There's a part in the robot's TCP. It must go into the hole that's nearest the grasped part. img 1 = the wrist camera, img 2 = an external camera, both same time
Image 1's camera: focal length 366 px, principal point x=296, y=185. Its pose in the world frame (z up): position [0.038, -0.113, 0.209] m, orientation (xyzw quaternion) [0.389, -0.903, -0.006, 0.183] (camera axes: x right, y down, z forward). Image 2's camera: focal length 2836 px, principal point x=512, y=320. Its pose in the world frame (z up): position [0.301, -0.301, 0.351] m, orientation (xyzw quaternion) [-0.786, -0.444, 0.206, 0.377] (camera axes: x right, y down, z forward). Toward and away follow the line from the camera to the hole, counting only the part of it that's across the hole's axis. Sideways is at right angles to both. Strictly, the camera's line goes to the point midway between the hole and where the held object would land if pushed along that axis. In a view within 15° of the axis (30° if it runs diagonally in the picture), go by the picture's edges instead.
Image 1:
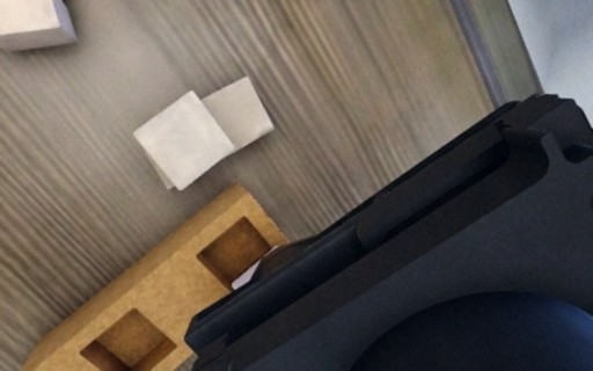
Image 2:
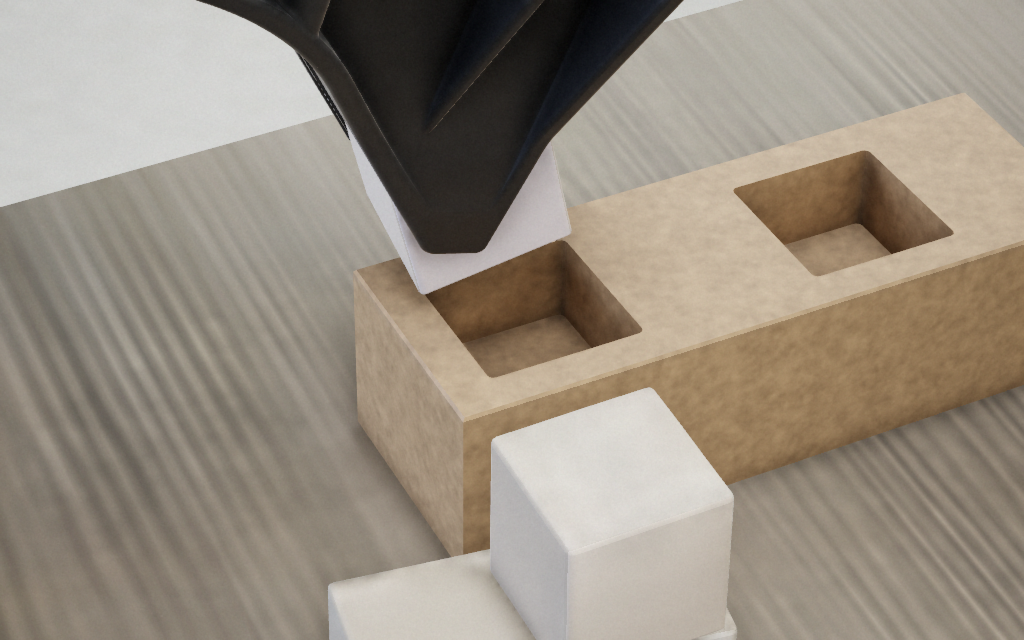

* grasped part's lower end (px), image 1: x=271, y=286
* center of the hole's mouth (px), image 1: x=239, y=256
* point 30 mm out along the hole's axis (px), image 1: x=252, y=280
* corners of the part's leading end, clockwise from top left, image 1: x=230, y=284, x=277, y=244, x=308, y=289, x=264, y=330
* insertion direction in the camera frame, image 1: [-0.33, -0.15, 0.93]
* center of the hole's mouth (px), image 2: x=529, y=306
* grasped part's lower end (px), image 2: x=468, y=212
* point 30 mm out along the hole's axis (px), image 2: x=531, y=169
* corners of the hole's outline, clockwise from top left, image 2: x=415, y=282, x=566, y=238, x=644, y=331, x=489, y=380
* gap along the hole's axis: 8.4 mm
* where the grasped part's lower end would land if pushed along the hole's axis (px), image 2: x=468, y=249
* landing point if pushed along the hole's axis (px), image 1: x=266, y=280
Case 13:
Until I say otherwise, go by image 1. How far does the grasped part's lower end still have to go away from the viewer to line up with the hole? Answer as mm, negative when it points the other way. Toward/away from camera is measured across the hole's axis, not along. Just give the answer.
-19.0
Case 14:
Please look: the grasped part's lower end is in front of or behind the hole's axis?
behind
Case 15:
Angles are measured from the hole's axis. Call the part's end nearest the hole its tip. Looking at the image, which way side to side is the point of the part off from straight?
Left
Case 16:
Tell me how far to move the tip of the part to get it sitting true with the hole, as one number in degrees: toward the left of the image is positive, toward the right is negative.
-13.1°
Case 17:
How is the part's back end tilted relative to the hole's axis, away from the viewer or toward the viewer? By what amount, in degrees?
toward, 7.5°
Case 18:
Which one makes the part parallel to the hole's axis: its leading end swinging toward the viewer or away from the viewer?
toward
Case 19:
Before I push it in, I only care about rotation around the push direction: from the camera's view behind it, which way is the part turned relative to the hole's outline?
Clockwise
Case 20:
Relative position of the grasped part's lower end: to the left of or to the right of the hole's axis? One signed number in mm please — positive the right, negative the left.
5.8
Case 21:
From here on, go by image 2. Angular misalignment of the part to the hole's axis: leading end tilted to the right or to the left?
right
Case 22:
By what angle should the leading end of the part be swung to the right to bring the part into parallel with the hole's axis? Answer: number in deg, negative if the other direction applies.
-10.4
